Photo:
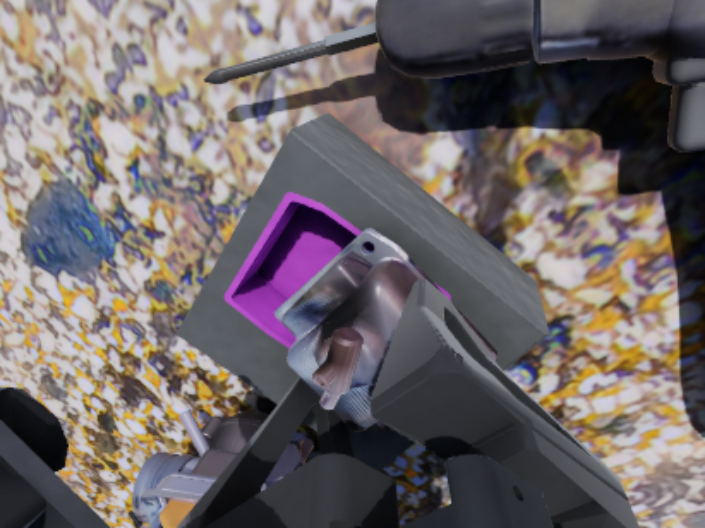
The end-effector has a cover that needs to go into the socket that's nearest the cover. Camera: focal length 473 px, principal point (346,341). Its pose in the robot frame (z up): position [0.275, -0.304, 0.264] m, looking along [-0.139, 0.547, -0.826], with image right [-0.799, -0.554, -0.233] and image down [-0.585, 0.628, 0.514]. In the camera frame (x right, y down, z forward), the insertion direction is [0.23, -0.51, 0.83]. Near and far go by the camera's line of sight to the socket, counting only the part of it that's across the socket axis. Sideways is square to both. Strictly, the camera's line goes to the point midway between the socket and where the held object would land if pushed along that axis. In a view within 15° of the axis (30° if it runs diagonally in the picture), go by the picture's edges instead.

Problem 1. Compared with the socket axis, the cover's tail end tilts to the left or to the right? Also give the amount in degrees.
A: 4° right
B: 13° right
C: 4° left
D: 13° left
C
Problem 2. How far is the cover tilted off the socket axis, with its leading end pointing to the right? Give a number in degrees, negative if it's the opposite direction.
4
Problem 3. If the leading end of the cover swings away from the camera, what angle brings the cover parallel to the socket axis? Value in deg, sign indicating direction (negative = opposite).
-2
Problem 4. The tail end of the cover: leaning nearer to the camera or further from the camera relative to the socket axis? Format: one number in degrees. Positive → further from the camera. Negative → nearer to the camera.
-2
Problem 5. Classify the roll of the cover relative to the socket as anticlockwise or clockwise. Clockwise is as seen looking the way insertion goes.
Clockwise
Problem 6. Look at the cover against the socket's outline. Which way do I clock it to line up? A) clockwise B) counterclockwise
B
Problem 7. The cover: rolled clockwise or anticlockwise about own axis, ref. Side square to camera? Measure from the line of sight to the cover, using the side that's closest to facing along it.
Clockwise
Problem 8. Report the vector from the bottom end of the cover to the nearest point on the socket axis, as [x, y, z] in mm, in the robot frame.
[22.7, 8.0, 0.0]
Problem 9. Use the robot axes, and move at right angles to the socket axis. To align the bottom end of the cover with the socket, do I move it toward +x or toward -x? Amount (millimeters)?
+x, 23 mm
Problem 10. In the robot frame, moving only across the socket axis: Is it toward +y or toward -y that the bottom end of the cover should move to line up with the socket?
+y
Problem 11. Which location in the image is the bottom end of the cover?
(383,332)
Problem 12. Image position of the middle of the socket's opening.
(331,300)
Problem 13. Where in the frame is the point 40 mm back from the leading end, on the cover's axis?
(355,387)
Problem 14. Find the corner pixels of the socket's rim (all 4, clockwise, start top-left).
(299,186), (447,300), (356,392), (228,300)
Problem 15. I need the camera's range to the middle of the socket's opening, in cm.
19.2 cm
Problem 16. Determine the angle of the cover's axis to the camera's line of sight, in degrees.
29°
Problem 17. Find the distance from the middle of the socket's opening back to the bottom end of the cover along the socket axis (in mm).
9 mm
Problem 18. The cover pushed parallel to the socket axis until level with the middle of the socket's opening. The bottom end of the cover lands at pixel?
(387,321)
